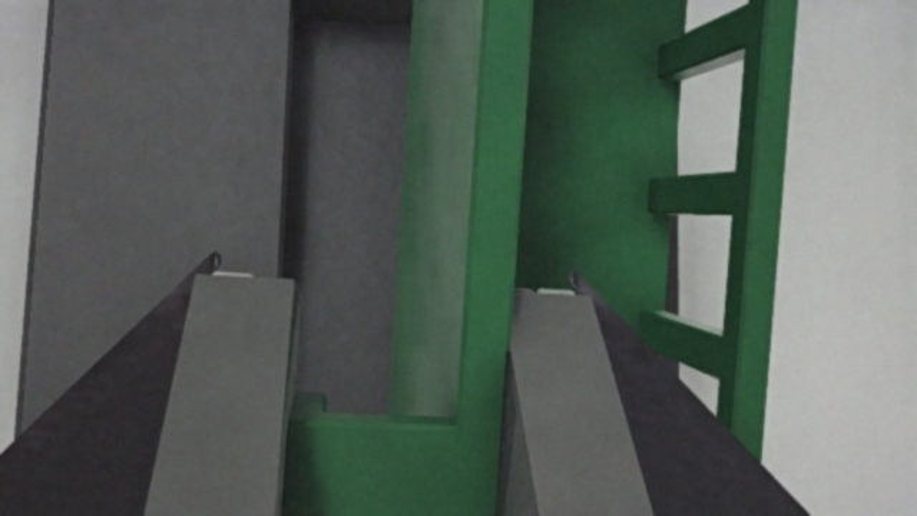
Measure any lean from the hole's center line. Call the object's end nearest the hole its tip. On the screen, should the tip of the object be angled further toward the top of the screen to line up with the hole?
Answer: No

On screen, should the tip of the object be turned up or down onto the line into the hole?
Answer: down

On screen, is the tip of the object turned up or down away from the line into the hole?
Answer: up

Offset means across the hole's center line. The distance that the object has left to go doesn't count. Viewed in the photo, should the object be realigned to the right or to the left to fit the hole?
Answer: Left

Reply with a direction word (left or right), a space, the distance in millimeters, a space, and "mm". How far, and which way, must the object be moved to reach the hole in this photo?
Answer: left 12.2 mm

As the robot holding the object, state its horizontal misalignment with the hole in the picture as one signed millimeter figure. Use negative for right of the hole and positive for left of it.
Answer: -12.2 mm

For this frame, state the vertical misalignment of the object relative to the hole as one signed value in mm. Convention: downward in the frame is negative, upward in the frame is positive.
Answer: +2.1 mm

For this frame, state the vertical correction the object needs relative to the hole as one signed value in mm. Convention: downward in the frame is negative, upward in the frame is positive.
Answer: -2.1 mm
